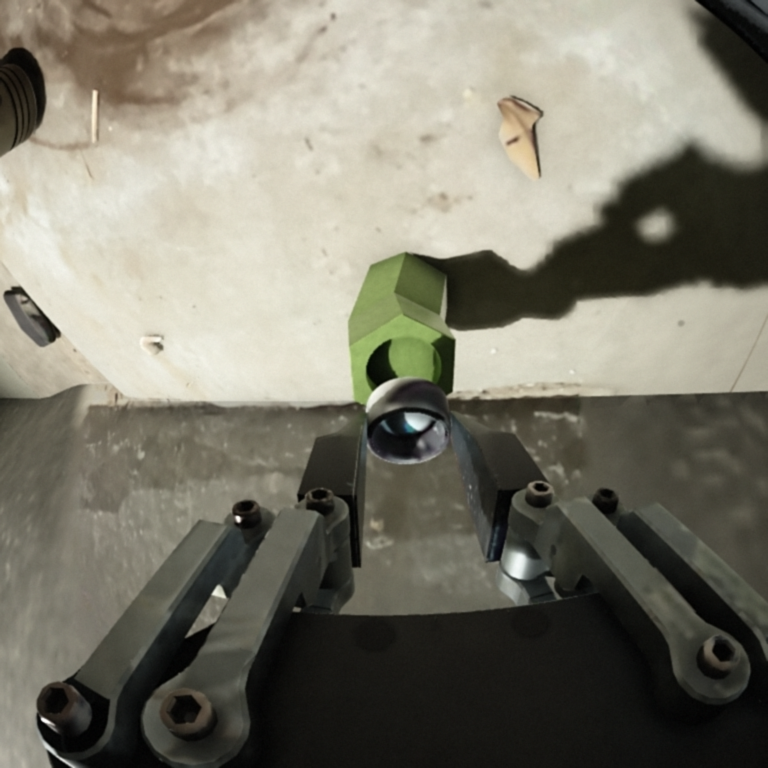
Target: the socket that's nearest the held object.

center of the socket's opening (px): (403, 371)
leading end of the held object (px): (407, 406)
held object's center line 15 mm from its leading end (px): (409, 437)
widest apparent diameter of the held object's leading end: 81 px
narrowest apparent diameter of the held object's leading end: 57 px
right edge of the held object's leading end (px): (447, 398)
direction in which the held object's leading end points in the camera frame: [-0.01, -0.67, 0.74]
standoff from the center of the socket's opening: 18 mm
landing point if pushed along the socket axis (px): (400, 382)
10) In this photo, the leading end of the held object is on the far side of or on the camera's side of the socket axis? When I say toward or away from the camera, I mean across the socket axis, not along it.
far side
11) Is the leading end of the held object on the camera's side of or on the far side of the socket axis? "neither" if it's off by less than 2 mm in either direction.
far side
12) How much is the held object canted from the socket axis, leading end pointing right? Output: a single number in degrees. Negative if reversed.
+8
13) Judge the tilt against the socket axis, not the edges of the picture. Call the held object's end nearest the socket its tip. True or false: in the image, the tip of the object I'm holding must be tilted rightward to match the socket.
False
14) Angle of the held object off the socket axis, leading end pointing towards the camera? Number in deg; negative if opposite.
+10
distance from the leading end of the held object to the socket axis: 5 mm
